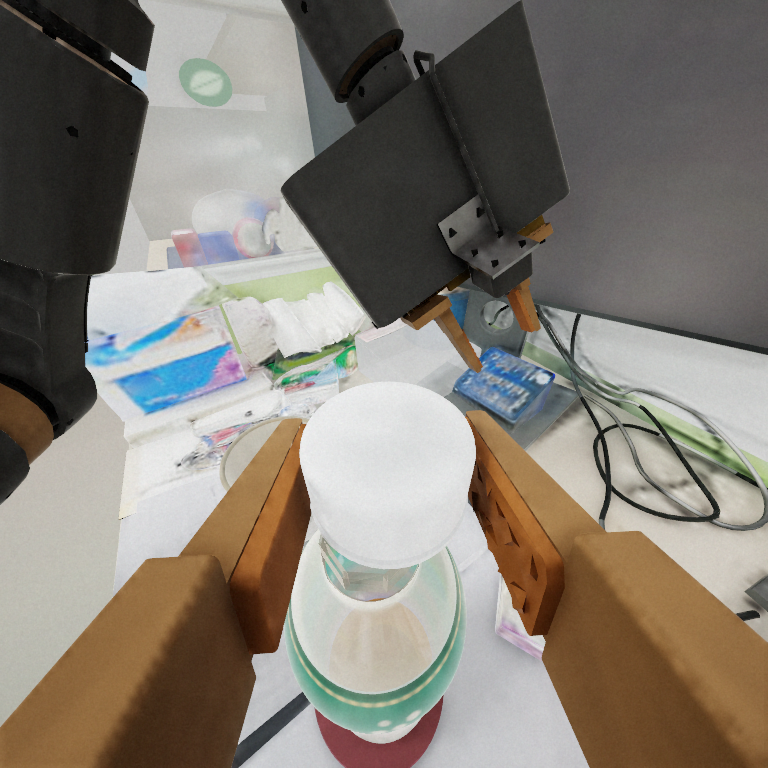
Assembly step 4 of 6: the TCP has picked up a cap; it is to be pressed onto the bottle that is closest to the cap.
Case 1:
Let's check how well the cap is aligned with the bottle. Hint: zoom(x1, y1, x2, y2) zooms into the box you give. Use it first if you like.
zoom(250, 390, 530, 670)
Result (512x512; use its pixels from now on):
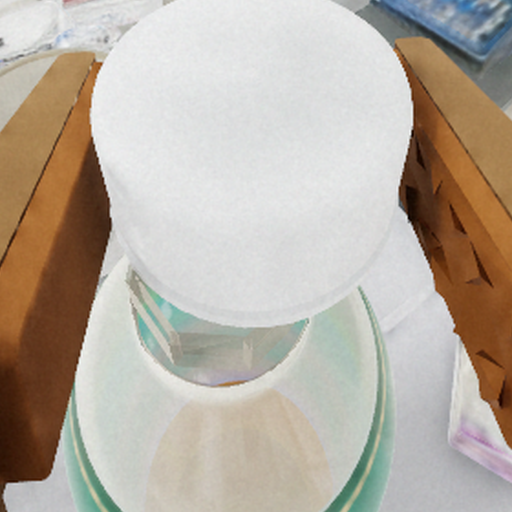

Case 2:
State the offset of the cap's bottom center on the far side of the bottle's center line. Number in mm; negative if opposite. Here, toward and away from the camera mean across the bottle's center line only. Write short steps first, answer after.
Bottom at (252, 175), bottle at (219, 248)
Gap along the axis ≈ 19.6 mm
Pushed straight on, it lands at (252, 260)
Its miss has a component of 14.1 px towards the camera
Scale that way ≈ 7.54 px/mm
Offset = 14.1 / 7.54 = 1.9 mm
Final answer: -1.9

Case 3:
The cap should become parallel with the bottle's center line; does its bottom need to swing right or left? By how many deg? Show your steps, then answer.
Bottom at (252, 175)
10 mm back along its center line: (251, 117)
If it were straight, that would be at (252, 117)
The difference has a component of 0.9 px left
At about 10.18 px/mm, that's 0.9 / 10.18 = 0.1 mm
Its top leans asin(0.1 / 10) = 1° that way, so its bottom points right
Final answer: Left, 1 degree
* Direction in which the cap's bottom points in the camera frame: [0.02, 0.79, 0.62]
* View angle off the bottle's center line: 26 degrees
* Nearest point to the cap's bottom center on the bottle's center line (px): (211, 162)
